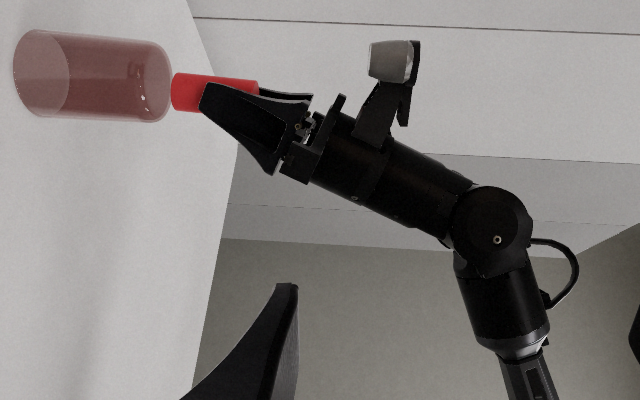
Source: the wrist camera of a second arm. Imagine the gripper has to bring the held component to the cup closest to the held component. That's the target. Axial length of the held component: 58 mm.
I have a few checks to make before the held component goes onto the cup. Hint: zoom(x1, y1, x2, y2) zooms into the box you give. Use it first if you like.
zoom(60, 30, 240, 210)
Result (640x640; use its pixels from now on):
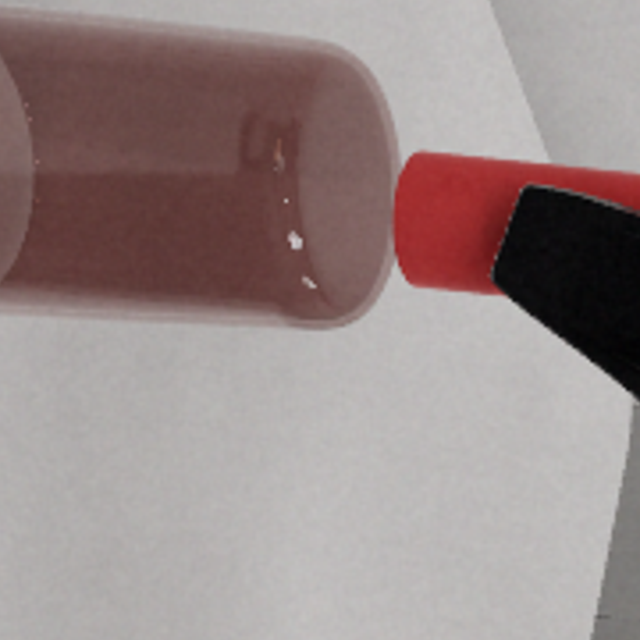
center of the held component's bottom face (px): (417, 219)
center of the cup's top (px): (355, 190)
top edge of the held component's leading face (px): (419, 150)
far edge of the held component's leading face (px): (441, 221)
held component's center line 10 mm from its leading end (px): (464, 224)
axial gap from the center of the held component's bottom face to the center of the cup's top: 18 mm
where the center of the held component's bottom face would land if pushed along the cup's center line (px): (334, 212)
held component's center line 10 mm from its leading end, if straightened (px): (464, 223)

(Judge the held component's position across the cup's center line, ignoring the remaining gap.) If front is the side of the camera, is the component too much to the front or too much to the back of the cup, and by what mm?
Too much to the front, 10 mm.

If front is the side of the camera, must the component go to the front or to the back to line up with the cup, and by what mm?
To the back, 10 mm.

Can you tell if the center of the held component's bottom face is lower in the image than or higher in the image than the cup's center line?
lower
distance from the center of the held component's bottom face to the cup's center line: 12 mm
